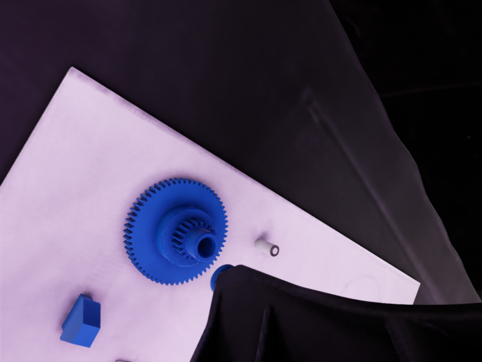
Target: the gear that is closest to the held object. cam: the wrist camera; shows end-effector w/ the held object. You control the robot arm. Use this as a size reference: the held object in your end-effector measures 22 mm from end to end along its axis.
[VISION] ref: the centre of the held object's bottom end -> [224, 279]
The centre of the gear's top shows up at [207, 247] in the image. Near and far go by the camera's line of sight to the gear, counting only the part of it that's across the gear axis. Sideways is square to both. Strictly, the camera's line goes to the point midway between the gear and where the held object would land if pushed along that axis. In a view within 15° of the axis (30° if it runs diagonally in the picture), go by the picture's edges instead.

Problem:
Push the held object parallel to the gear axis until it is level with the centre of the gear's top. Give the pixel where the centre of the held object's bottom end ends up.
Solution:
[200, 263]
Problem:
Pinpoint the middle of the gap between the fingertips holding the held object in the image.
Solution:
[239, 279]
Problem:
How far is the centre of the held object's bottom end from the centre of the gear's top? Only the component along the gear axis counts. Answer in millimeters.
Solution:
23.4 mm
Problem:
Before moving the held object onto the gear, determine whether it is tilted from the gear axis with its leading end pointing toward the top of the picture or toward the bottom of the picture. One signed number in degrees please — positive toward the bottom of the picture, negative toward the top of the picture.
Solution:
-1
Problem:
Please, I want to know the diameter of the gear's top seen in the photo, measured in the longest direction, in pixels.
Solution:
31 px
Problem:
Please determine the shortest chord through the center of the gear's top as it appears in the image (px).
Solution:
25 px
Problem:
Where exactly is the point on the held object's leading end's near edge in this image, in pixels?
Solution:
[212, 272]
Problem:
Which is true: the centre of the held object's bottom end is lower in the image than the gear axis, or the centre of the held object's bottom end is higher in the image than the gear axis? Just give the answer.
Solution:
lower
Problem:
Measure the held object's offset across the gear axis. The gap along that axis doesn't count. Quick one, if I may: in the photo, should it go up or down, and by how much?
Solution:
Up, 8.4 mm
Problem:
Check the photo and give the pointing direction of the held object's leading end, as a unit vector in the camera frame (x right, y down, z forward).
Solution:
[-0.54, -0.14, 0.83]
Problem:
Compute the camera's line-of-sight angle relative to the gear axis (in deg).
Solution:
33 degrees
